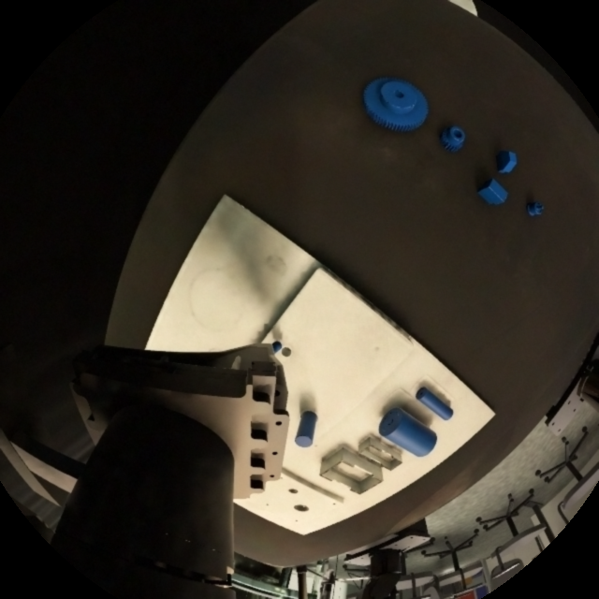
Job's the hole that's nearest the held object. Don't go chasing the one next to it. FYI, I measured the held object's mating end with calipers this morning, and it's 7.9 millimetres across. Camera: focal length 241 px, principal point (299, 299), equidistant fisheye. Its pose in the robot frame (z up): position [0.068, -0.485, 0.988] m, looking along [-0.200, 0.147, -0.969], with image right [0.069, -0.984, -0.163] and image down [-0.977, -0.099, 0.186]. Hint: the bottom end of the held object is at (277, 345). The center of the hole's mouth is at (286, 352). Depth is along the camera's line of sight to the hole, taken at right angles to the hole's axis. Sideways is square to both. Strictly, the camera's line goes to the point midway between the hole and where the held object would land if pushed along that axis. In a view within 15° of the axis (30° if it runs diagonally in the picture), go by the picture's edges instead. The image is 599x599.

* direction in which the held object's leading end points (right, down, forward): [0.32, -0.17, 0.93]
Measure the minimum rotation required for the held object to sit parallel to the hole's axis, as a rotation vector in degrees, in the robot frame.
[9, 0, 0]
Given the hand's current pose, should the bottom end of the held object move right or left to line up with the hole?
right
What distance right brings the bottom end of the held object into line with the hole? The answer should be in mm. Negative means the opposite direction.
+9
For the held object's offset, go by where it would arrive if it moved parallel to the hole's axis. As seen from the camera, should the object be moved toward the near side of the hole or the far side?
far
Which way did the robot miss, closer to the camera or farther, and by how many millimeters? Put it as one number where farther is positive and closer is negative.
-5 mm
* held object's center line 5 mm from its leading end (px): (275, 347)
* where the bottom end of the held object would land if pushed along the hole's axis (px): (279, 342)
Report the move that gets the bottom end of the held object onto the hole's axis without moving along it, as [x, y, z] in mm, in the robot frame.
[-8.2, -6.4, 0.0]
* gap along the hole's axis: 7 mm
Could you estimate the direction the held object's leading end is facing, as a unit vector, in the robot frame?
[0.00, -0.16, -0.99]
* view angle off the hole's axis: 26°
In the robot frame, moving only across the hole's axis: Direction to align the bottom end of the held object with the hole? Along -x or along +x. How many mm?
8 mm -x
